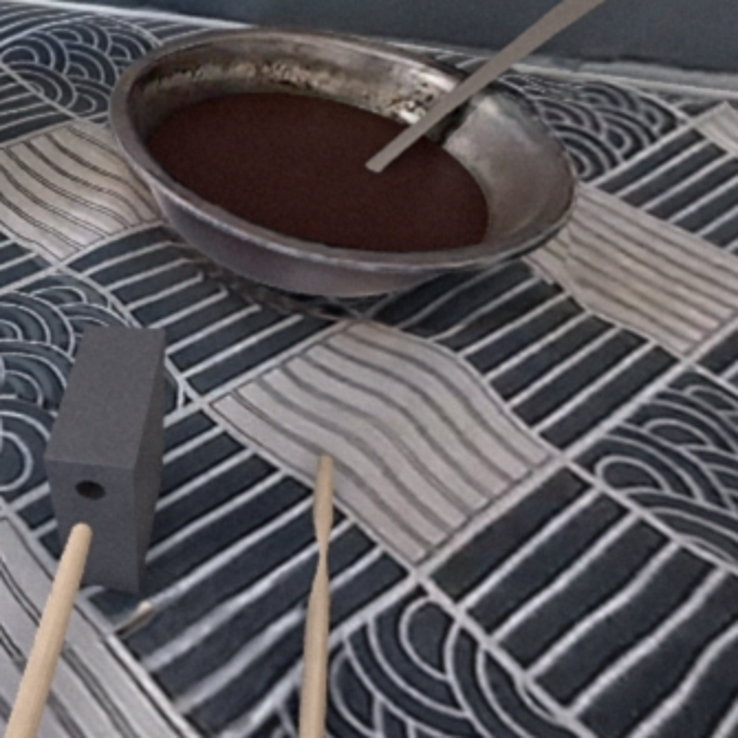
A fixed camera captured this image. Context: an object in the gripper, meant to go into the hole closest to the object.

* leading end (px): (83, 527)
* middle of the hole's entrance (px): (90, 490)
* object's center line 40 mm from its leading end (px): (25, 718)
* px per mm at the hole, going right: 4.8
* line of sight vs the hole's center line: 54.8°
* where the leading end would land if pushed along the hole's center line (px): (92, 491)
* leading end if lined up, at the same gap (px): (81, 526)
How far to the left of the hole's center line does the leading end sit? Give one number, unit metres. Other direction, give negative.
-0.0005
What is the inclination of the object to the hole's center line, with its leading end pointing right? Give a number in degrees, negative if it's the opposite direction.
2.0
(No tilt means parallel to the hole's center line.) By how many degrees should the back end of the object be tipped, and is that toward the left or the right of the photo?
2.0°, toward the right.
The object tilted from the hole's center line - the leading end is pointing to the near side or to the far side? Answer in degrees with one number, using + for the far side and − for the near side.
-1.9
